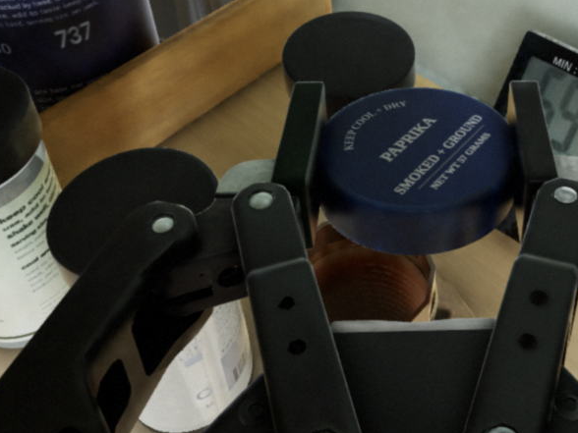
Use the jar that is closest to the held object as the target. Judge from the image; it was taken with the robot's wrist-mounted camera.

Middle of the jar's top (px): (360, 273)
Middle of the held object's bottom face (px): (416, 183)
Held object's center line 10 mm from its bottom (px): (416, 152)
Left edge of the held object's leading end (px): (317, 187)
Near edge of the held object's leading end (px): (421, 256)
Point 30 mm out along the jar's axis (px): (357, 208)
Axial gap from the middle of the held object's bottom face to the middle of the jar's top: 43 mm
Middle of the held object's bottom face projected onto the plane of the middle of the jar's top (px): (414, 279)

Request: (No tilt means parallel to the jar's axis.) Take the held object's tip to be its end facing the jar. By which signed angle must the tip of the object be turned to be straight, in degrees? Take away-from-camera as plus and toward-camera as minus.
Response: +10°

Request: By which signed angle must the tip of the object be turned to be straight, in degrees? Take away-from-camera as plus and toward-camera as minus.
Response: +10°

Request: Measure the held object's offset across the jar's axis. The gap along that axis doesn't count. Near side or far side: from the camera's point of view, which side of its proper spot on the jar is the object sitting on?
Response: Near side

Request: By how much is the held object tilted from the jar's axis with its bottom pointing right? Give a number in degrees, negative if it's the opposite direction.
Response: 1

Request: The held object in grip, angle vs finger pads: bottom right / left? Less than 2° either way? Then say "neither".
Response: neither
